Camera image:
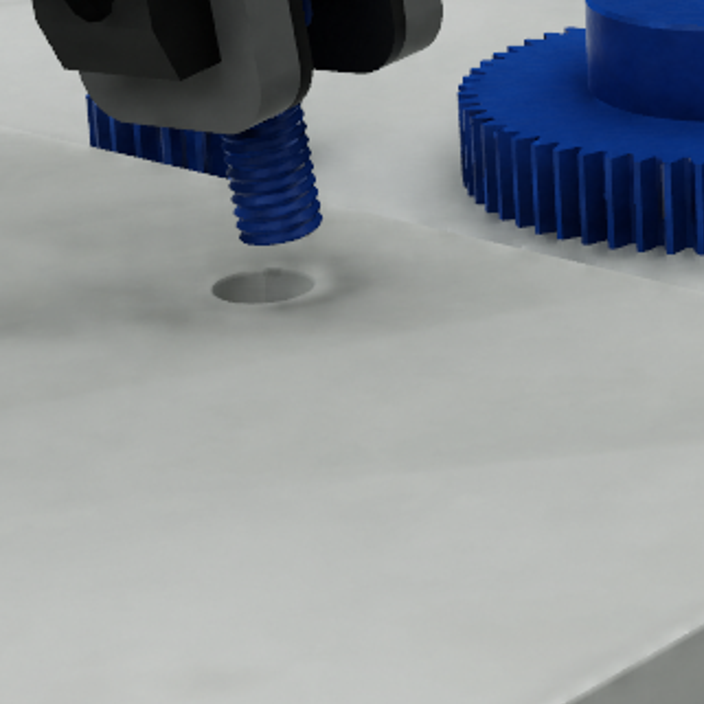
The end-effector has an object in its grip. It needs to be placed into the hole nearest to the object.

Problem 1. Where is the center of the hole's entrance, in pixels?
(263, 284)
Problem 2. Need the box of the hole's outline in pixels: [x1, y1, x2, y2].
[213, 267, 312, 301]
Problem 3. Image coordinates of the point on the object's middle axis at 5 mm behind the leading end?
(271, 177)
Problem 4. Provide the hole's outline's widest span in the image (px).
100
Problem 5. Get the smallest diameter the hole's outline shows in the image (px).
33
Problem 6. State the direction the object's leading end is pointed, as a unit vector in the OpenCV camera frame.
[0.15, 0.93, 0.33]
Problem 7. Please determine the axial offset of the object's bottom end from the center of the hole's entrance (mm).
4
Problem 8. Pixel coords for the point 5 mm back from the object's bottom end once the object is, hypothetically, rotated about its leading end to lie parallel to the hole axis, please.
(276, 176)
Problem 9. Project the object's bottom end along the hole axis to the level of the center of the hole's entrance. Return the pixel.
(284, 274)
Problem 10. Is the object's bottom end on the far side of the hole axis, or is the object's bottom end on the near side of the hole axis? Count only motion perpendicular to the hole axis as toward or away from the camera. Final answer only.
far side
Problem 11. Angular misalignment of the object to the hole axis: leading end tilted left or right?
right
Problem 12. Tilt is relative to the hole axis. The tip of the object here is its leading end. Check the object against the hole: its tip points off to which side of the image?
Right
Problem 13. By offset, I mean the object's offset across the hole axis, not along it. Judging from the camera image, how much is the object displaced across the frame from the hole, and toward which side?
2 mm toward the right
